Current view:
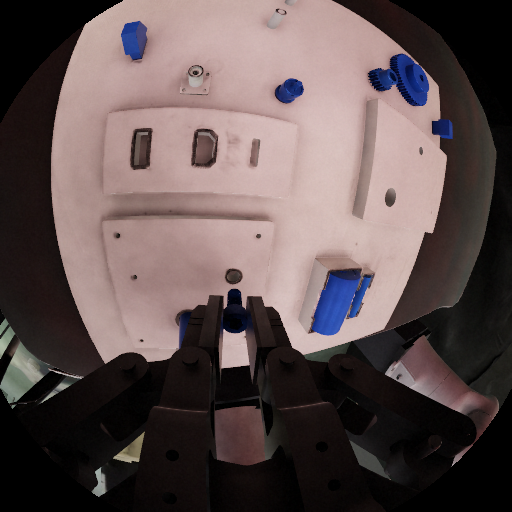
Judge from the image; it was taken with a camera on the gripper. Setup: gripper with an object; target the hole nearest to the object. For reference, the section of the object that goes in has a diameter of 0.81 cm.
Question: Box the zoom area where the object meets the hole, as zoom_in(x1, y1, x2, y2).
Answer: zoom_in(180, 270, 280, 370)
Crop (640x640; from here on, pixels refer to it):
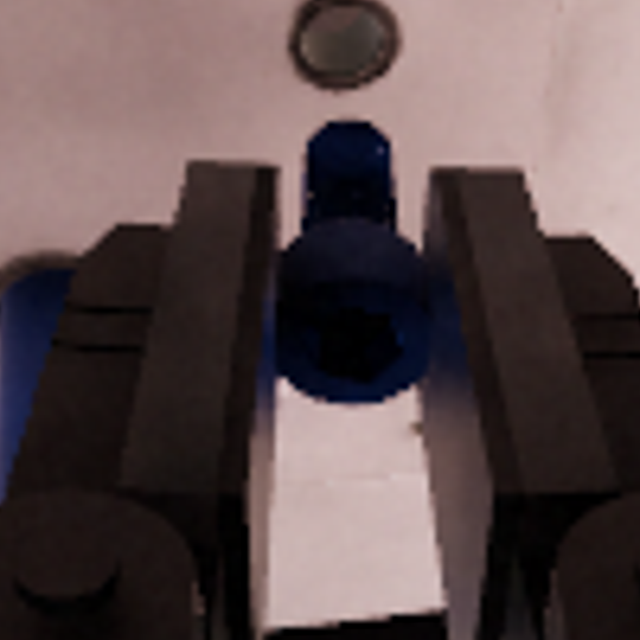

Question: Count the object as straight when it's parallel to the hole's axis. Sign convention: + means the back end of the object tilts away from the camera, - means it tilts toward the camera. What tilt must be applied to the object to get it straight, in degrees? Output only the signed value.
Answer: +6.7

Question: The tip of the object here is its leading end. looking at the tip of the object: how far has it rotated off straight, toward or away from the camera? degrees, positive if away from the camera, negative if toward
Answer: +6.7°

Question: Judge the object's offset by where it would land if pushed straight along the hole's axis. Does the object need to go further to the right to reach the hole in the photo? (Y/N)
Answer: Y

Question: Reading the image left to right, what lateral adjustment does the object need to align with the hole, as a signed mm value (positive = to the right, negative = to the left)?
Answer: +3.0 mm

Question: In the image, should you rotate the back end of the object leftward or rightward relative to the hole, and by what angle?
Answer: Rightward, 8.3°

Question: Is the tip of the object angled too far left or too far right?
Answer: Too far right

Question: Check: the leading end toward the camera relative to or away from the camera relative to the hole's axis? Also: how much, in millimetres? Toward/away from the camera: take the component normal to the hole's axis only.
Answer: toward, 0.7 mm

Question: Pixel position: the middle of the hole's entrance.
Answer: x=342, y=42

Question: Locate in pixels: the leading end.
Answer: x=348, y=153

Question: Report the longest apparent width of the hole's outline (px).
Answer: 83 px

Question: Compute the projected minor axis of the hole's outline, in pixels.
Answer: 71 px

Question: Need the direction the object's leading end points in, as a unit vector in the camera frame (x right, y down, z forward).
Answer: [-0.11, -0.34, 0.93]

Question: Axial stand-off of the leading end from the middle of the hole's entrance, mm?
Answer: 20.3 mm

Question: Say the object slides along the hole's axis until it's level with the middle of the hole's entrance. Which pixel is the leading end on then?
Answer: x=314, y=45

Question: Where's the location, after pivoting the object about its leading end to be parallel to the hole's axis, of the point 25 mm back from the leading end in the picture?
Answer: x=407, y=335
